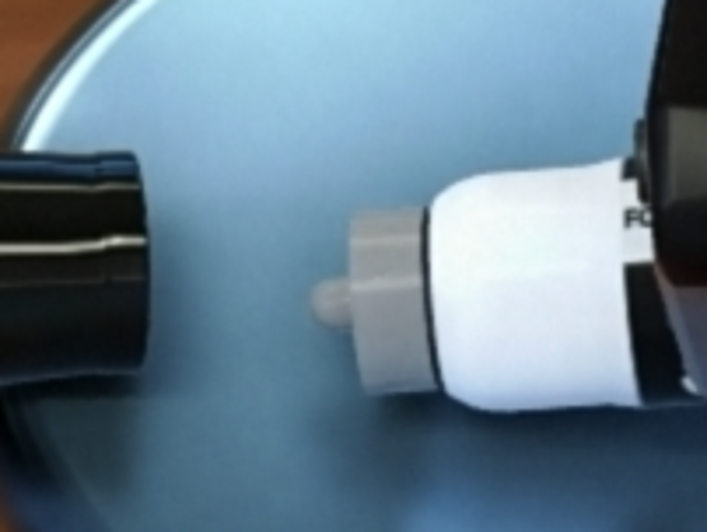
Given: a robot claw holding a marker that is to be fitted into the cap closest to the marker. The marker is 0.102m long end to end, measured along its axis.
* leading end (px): (308, 307)
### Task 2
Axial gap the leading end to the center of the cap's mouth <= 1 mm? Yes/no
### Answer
no
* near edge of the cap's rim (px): (149, 260)
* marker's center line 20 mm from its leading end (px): (593, 285)
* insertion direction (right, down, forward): [-1.00, 0.03, -0.07]
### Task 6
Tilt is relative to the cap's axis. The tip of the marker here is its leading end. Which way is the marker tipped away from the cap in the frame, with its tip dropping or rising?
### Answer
dropping
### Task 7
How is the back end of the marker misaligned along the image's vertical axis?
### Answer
Tilted up
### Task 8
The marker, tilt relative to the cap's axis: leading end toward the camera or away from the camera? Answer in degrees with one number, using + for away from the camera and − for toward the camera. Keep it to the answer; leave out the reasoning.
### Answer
14.2
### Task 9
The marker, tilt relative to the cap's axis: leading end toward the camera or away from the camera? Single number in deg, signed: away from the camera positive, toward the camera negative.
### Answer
14.2
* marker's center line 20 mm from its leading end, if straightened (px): (591, 297)
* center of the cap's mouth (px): (137, 261)
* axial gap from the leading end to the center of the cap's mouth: 11.7 mm
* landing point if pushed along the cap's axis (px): (141, 312)
